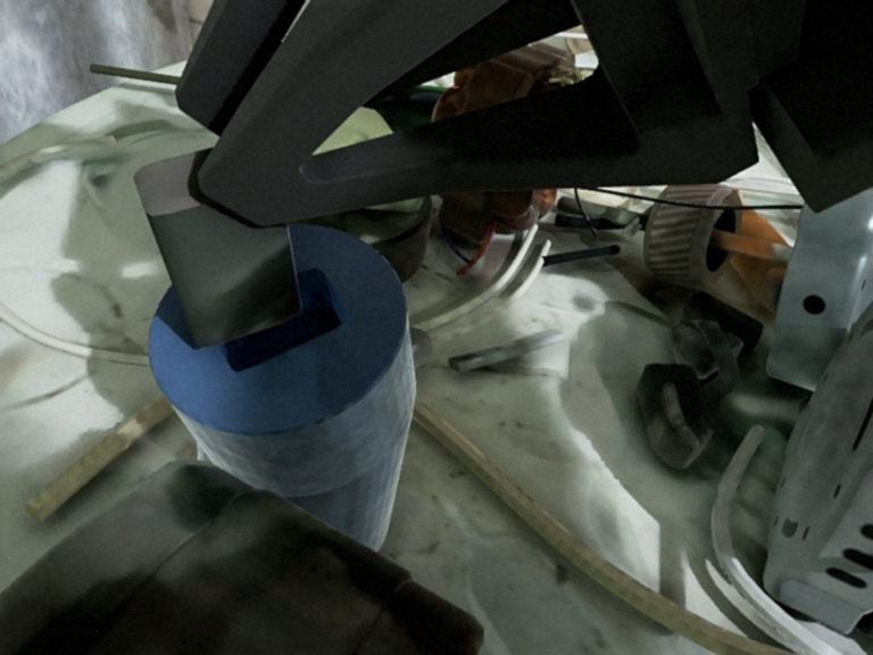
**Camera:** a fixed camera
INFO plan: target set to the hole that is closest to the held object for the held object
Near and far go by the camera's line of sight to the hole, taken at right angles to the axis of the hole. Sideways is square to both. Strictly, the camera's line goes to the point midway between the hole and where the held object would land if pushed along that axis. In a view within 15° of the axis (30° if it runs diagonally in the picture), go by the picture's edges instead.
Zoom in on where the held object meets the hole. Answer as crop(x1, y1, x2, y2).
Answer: crop(0, 100, 390, 490)
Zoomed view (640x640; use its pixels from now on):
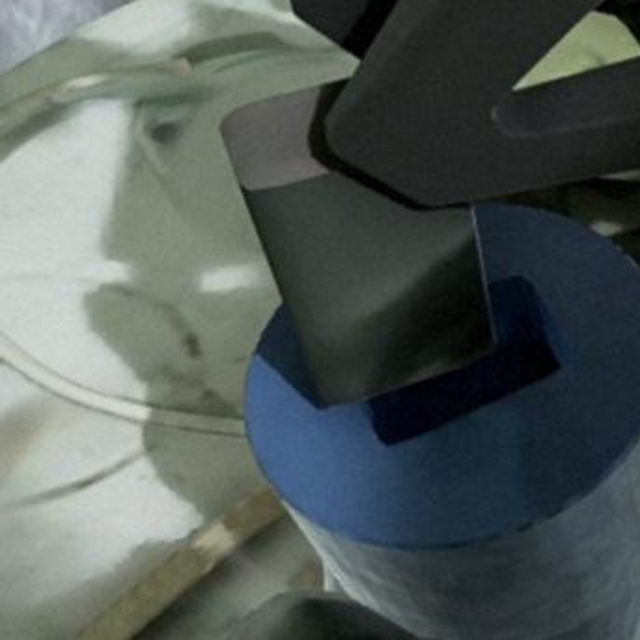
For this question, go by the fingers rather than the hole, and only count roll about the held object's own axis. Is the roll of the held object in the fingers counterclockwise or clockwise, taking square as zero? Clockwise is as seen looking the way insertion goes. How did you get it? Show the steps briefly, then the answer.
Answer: Across its leading end, its midline runs from [312, 379] to [485, 323]
Square in the fingers, that would run from [309, 368] to [489, 333]
So it's rolled about 10° counterclockwise
Answer: counterclockwise
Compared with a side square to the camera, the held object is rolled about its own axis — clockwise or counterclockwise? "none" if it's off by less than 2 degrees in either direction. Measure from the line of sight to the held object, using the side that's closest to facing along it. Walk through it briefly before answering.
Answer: Across its leading end, its midline runs from [312, 379] to [485, 323]
Square to the camera, that would run from [310, 373] to [488, 329]
So it's rolled about 5° counterclockwise
Answer: counterclockwise
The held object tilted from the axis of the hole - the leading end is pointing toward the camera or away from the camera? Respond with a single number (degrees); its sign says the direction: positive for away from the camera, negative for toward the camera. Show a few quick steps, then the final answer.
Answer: If it were straight, the held object would be seen about 40° from end-on
It's seen about 42° from end-on
Its rear end leans 42 - 40 = 2° away from the camera, so its leading end points toward the camera
Answer: -2
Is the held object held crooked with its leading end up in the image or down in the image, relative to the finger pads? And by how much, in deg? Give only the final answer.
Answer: 11 degrees down
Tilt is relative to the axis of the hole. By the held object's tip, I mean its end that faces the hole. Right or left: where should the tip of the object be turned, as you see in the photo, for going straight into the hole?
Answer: right
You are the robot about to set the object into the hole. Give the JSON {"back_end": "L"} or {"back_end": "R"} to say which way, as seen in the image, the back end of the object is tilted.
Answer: {"back_end": "R"}
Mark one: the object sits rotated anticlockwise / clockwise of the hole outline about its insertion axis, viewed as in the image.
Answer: clockwise
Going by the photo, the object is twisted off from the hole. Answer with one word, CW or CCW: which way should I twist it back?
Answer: CCW
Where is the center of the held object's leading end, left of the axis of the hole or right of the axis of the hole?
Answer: left
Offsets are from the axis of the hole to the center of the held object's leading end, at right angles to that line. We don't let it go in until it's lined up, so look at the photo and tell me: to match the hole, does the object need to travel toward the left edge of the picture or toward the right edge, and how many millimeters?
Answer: Toward the right edge, 6.0 mm
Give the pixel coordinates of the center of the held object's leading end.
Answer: [401, 350]
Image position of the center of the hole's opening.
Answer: [456, 356]
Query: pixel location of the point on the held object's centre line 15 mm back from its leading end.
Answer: [378, 266]
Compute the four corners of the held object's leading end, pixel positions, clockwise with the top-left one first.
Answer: [299, 342], [469, 289], [503, 359], [326, 418]
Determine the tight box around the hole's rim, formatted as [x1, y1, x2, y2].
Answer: [333, 269, 580, 453]
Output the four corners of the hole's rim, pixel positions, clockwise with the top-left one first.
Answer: [333, 352], [523, 269], [580, 360], [381, 453]
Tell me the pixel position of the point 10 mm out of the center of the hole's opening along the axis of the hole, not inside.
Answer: [437, 306]
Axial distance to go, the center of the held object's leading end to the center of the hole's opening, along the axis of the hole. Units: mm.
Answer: 1.9 mm
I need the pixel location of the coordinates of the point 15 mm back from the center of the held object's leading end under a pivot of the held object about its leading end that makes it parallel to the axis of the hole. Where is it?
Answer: [366, 273]
